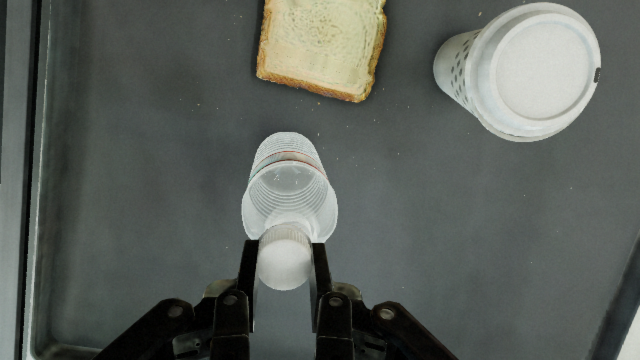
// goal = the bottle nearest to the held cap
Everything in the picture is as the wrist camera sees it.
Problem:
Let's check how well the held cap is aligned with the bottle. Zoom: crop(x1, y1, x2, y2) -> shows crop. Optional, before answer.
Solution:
crop(230, 190, 340, 300)
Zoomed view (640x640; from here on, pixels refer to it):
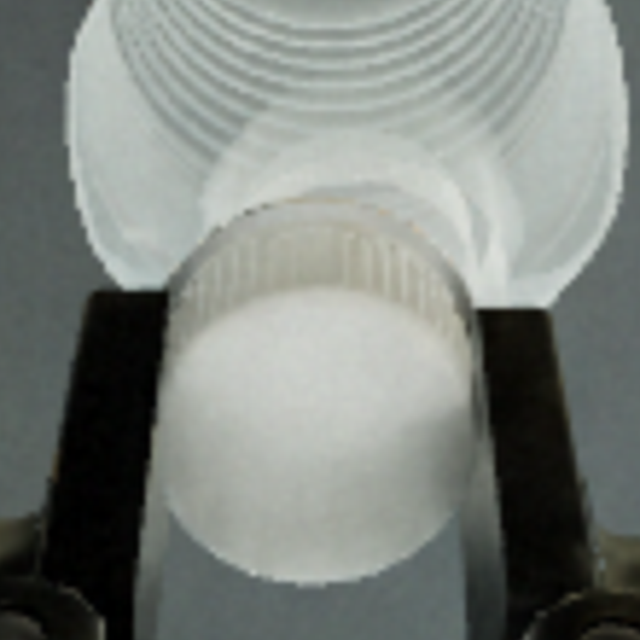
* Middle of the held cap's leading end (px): (315, 346)
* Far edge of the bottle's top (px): (355, 411)
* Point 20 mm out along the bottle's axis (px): (357, 397)
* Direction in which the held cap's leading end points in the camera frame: [-0.09, -0.29, 0.95]
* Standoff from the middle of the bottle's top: 15 mm
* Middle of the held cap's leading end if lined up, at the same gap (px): (357, 368)
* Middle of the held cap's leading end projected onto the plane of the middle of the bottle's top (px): (315, 276)
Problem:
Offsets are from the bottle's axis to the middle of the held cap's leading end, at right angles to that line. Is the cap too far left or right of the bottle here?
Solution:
left
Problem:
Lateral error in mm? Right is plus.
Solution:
-3 mm
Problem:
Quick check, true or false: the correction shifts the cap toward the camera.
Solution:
False
